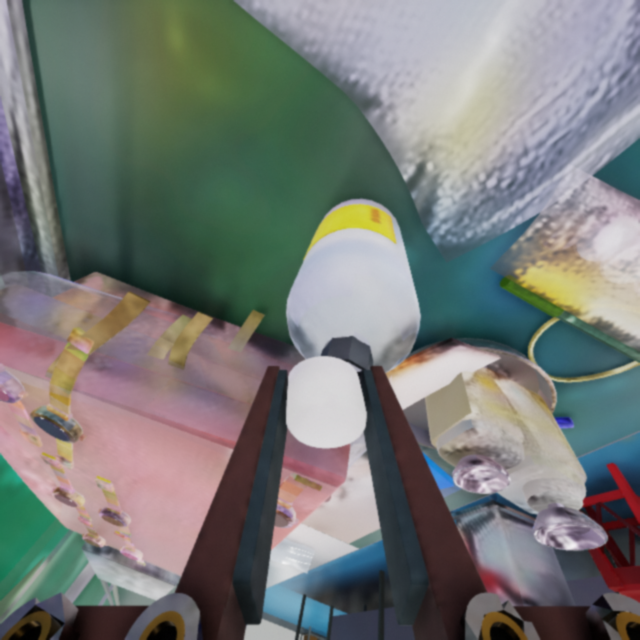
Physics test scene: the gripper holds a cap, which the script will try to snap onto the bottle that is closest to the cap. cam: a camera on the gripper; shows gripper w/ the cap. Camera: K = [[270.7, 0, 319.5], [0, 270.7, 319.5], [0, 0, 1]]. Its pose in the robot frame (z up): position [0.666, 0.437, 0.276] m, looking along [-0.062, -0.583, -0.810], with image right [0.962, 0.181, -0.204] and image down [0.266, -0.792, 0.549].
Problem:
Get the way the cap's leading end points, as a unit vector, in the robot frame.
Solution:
[-0.21, -0.04, -0.98]

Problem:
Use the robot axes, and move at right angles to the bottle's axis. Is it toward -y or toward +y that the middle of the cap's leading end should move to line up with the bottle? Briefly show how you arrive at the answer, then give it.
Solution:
Move to the right ≈ 7.4 mm, along [1.00, 0.06, 0.00]
Move further from the camera ≈ 1.8 mm, along [0.06, -1.00, 0.00]
y: 7.4 × 0.06 + 1.8 × -1.0 = -1.4 mm
Answer: -y

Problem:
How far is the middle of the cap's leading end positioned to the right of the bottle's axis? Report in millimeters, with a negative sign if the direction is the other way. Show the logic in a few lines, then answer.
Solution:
Leading end at [323, 383], bottle at [342, 380]
Gap along the axis ≈ 5.7 mm
Pushed straight on, it lands at [325, 372]
Its miss has a component of 18.1 px to the left
Scale that way ≈ 2.46 px/mm
Offset = 18.1 / 2.46 = 7.4 mm
Answer: -7.4

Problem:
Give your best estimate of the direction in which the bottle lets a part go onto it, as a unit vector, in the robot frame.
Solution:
[0.00, 0.00, -1.00]

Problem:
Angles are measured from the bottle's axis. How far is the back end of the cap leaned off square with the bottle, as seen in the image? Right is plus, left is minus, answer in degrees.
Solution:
12°

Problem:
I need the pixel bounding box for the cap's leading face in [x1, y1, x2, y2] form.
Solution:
[287, 356, 358, 406]

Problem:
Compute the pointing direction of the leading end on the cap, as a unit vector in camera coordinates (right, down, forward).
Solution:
[-0.01, -0.56, 0.83]

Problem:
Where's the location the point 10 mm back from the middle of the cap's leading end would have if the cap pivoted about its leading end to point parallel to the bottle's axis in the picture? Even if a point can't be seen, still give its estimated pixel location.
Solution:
[317, 403]

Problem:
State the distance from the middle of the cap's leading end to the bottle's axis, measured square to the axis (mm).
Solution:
7.6
